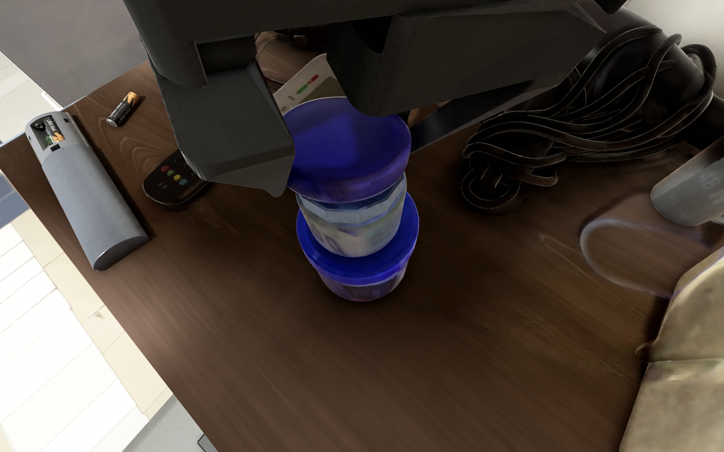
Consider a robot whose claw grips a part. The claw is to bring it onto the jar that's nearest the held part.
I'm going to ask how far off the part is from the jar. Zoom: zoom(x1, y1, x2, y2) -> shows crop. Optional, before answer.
zoom(240, 50, 490, 300)
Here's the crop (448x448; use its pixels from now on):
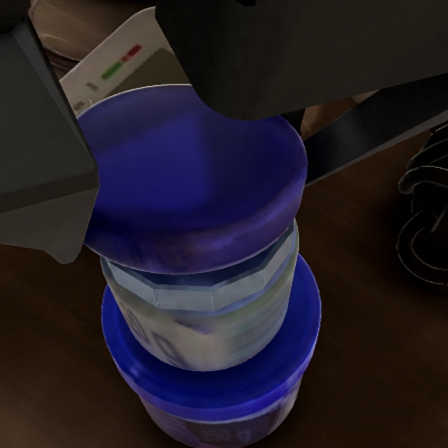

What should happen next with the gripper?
Swing the part's top 6.7° left and 9.7° to the near side, pivoting on its leading end. Move the part 3.0 mm right and 1.1 mm to the far side. Then slide it straight on.
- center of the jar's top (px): (193, 203)
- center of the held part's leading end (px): (179, 192)
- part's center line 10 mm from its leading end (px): (179, 159)
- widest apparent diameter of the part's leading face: 234 px
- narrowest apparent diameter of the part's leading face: 153 px
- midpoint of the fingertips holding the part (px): (173, 207)
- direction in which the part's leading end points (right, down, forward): [-0.05, 0.61, 0.79]
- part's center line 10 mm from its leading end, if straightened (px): (175, 164)
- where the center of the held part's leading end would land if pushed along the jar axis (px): (182, 208)
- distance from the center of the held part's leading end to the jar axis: 3.2 mm
